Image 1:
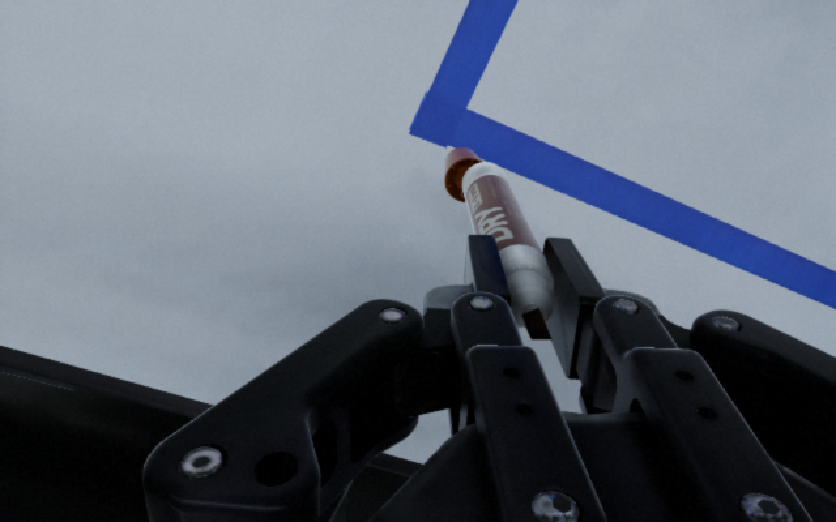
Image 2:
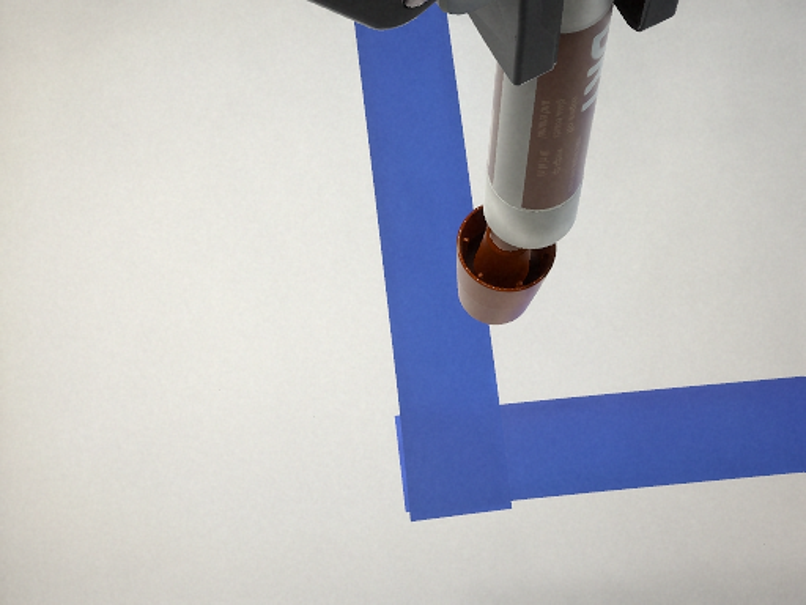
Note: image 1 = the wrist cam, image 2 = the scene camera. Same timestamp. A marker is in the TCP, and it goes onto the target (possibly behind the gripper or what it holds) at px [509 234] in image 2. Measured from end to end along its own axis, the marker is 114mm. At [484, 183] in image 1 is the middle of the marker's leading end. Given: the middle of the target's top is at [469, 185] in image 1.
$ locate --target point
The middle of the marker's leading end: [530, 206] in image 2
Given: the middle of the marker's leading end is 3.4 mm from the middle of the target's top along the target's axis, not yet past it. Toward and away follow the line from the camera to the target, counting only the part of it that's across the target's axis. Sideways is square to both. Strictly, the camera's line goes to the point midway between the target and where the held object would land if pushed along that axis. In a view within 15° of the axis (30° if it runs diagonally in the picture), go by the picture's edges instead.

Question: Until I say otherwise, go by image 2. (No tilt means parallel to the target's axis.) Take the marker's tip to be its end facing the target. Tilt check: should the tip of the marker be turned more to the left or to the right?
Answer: left
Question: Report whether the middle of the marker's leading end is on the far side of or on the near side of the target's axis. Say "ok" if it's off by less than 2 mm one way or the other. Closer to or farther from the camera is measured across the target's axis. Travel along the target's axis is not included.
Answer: far side
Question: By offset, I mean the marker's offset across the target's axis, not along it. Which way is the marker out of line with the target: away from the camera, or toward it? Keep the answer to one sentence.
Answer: It is out of line away from the camera.
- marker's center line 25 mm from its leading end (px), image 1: [492, 204]
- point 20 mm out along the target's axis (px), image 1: [476, 203]
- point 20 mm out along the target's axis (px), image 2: [521, 189]
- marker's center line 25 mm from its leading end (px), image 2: [538, 146]
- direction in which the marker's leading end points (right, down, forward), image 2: [-0.01, 0.39, 0.92]
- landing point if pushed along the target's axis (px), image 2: [528, 213]
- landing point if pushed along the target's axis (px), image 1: [482, 180]
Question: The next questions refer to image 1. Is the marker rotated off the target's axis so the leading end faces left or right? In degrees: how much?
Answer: right, 1°
